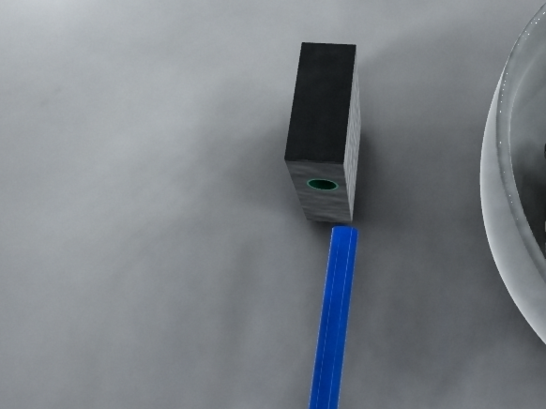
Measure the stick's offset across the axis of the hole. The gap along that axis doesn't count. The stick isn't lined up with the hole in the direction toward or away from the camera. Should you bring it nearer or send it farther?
Farther
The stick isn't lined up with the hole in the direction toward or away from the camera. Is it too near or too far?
Too near
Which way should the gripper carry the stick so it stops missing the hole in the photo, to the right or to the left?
It should carry it to the left.
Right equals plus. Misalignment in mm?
8.8 mm
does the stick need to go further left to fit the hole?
yes
